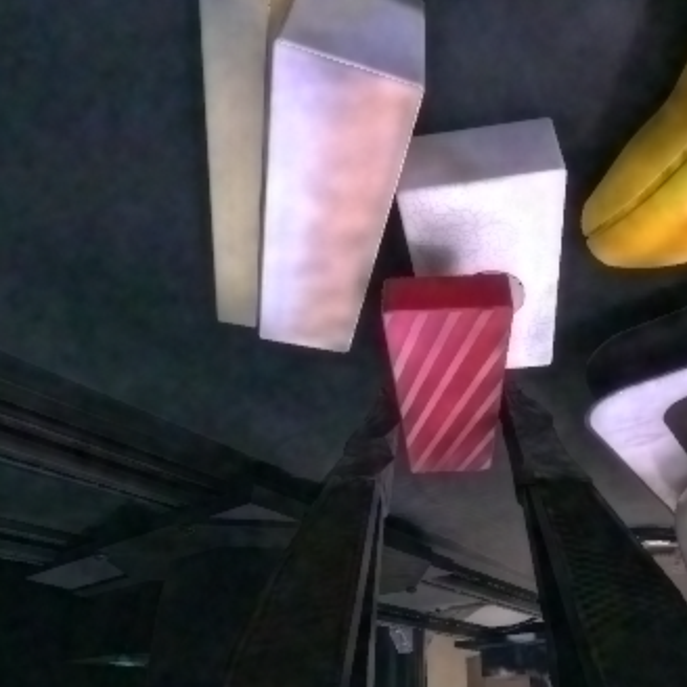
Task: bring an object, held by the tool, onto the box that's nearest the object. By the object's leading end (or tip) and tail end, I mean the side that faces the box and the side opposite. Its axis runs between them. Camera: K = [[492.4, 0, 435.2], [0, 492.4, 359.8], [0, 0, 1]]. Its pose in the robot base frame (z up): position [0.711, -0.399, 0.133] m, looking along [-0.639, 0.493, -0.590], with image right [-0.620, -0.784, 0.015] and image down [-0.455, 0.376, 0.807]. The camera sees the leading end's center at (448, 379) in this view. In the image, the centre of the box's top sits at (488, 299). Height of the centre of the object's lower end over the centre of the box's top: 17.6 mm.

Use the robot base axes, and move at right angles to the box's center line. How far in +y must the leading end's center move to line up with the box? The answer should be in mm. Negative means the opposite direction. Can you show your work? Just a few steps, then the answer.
Move right ≈ 11.9 mm, along [-0.54, -0.84, 0.00]
Move away from the camera ≈ -9.9 mm, along [-0.84, 0.54, 0.00]
y: 11.9 × -0.84 + -9.9 × 0.54 = -15.3 mm
So: -15.3
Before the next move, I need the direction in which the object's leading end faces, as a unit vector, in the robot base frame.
[0.02, 0.00, -1.00]
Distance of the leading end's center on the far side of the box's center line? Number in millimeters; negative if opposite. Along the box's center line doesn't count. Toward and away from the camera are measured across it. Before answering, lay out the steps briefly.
Leading end at (448, 379), box at (488, 299)
Gap along the axis ≈ 17.6 mm
Pushed straight on, it lands at (446, 327)
Its miss has a component of 24.3 px away from the camera
Scale that way ≈ 2.46 px/mm
Offset = 24.3 / 2.46 = 9.9 mm
So: 9.9
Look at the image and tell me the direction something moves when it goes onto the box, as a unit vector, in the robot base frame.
[0.00, 0.00, -1.00]
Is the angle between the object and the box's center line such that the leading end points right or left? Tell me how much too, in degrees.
1° left
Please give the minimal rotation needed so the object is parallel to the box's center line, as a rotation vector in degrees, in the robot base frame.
[0, 1, 0]
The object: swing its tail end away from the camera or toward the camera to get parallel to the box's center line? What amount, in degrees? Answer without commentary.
1° toward
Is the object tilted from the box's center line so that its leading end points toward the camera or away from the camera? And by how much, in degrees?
1° toward
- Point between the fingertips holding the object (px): (448, 389)
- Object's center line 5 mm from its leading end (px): (448, 396)
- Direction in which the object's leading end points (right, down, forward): [-0.03, -0.81, 0.58]
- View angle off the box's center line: 47°
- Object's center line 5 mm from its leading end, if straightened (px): (448, 396)
